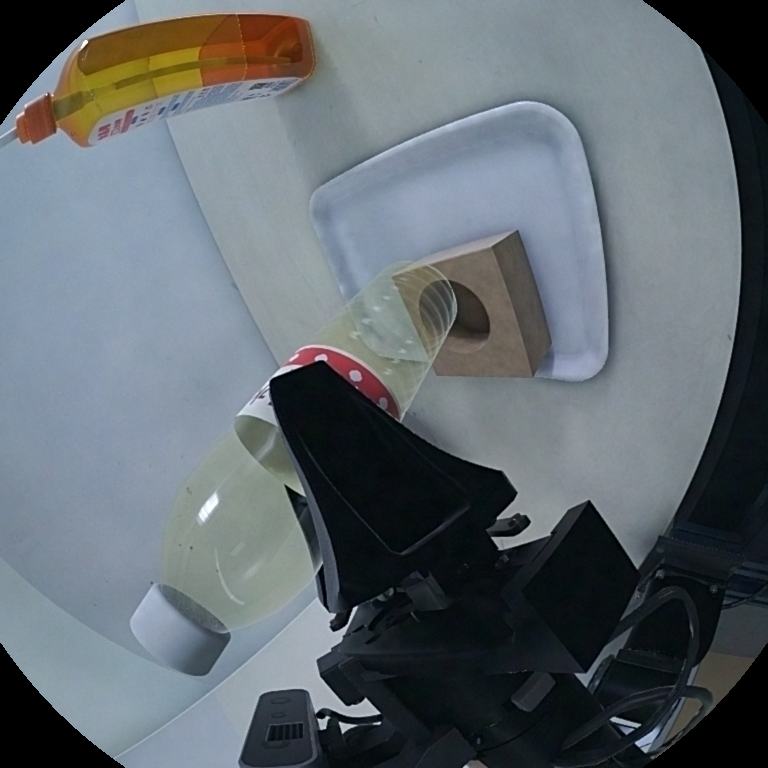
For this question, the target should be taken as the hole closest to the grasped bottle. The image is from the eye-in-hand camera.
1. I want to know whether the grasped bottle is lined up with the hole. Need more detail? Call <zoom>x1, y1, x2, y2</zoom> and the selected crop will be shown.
<zoom>100, 140, 520, 560</zoom>
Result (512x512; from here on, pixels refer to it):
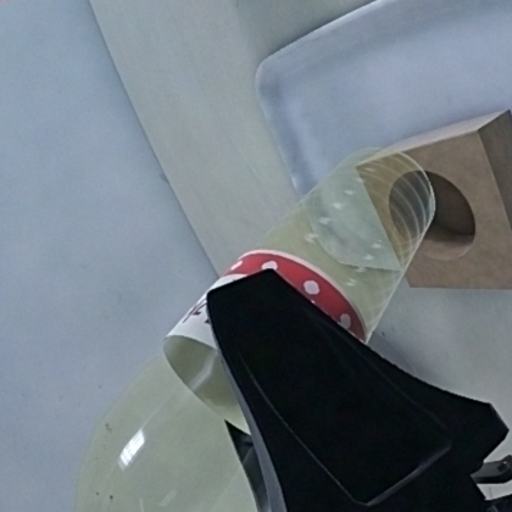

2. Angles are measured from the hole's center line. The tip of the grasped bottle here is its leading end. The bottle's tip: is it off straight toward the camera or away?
Away, by 10°.

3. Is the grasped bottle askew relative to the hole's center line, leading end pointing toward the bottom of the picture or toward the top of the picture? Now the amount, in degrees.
11° up

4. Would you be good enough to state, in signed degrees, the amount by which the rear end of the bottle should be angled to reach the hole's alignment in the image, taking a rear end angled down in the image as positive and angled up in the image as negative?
-11°

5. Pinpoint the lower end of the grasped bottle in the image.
(390, 187)

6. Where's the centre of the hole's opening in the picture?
(429, 217)

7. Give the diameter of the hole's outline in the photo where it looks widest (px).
100

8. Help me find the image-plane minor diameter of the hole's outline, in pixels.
73

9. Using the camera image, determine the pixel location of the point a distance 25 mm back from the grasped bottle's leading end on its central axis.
(372, 210)

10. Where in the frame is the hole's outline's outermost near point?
(463, 194)

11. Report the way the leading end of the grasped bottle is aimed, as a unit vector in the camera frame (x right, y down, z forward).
[0.42, -0.65, 0.63]

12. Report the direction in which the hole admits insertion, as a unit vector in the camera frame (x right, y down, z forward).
[0.64, -0.57, 0.51]

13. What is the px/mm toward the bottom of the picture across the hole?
1.8

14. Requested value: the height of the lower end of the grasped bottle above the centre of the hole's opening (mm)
11.3

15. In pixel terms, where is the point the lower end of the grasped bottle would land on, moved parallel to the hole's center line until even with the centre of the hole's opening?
(402, 179)

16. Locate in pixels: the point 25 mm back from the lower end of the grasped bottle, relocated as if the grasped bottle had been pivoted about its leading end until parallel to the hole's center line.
(361, 207)
